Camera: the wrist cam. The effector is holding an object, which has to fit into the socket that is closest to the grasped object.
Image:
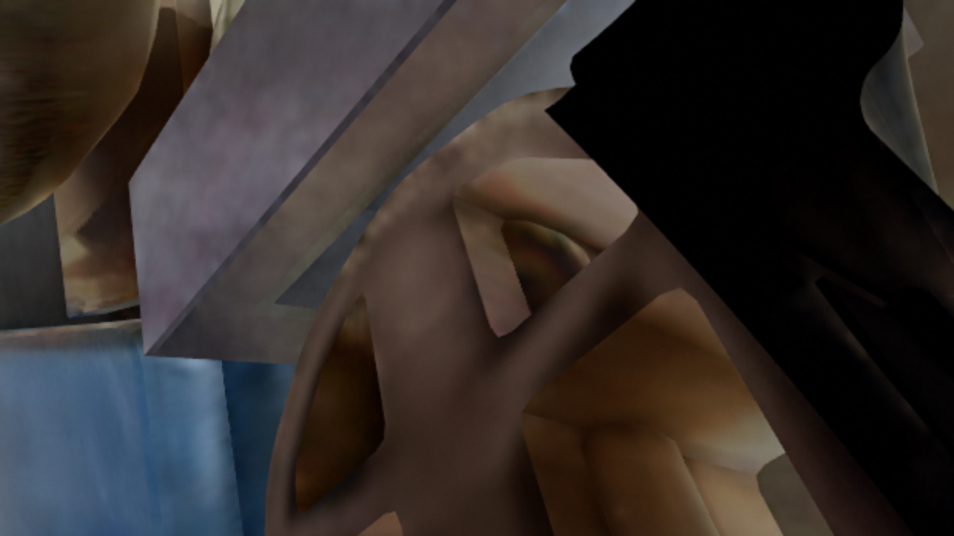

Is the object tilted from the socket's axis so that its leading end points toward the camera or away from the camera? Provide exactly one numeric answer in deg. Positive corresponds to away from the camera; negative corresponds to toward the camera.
13.3
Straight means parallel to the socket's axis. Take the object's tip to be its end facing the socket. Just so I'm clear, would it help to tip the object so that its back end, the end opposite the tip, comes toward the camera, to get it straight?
No
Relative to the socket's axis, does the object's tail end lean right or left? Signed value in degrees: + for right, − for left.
-1.3
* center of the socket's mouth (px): x=525, y=196
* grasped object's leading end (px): x=505, y=244
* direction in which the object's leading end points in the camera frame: [-0.23, -0.72, 0.65]
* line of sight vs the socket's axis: 57.5°
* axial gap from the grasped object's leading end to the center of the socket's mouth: 5.6 mm
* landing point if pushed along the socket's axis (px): x=490, y=208
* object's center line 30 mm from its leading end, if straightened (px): x=601, y=481
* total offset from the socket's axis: 4.7 mm
